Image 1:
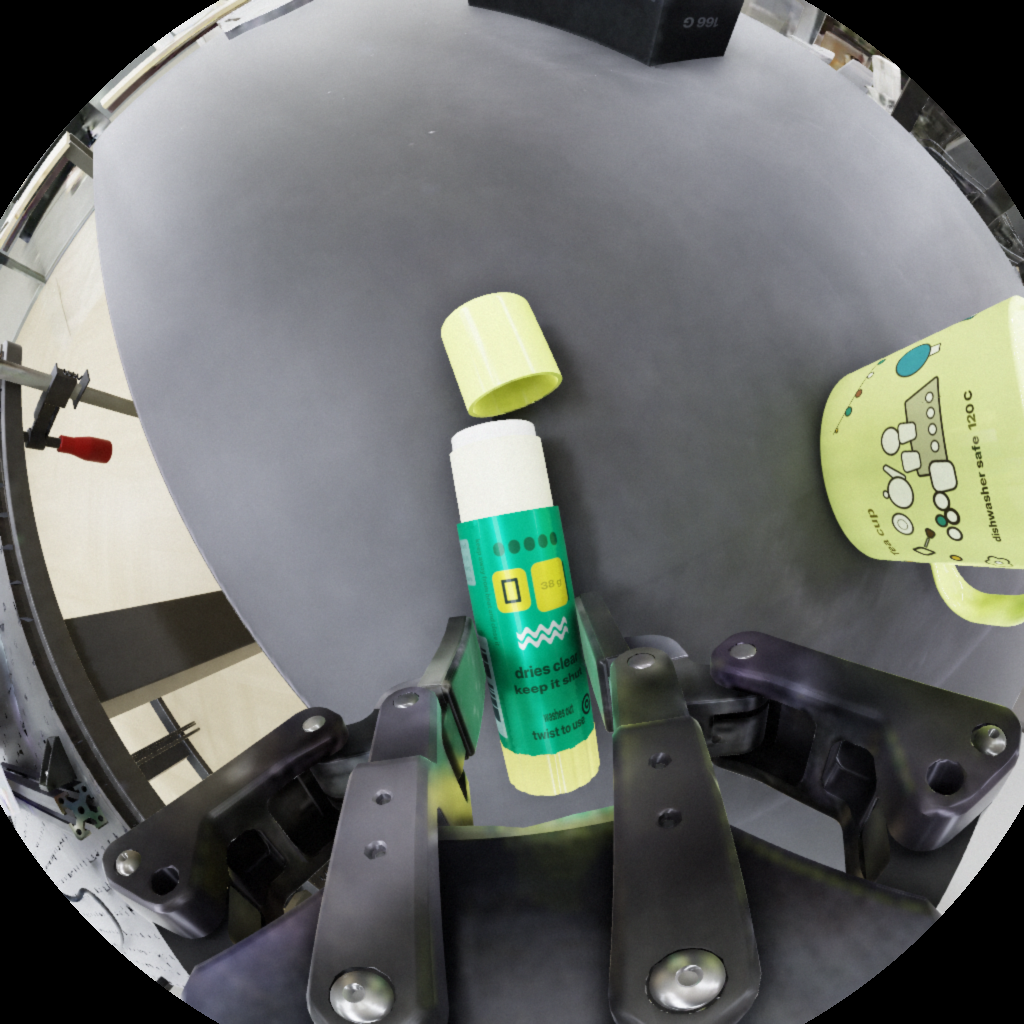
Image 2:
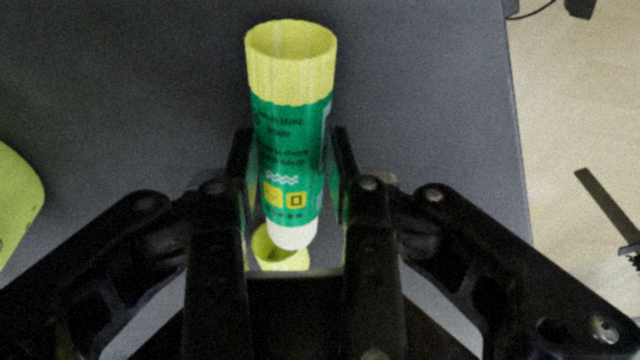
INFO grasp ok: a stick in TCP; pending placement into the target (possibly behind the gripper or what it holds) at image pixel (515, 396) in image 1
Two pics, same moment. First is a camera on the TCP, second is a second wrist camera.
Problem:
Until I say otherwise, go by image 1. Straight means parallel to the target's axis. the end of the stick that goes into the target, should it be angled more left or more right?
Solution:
left
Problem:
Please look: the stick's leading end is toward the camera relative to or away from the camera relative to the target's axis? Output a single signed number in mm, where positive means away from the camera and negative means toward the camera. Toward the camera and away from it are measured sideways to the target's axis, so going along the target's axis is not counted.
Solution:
-2.7
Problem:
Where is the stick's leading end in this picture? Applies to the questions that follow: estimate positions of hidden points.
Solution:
(492, 431)
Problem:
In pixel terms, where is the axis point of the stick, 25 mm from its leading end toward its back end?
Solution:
(507, 515)
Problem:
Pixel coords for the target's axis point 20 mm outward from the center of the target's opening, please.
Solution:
(539, 456)
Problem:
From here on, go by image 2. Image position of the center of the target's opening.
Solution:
(277, 238)
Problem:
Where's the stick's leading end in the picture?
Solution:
(292, 231)
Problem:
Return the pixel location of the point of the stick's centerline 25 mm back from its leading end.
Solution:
(292, 203)
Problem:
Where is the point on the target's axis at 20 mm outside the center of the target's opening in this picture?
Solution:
(269, 218)
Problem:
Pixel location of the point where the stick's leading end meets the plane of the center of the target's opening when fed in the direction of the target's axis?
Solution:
(294, 240)
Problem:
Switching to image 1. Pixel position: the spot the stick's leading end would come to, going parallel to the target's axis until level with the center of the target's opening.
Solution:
(482, 405)
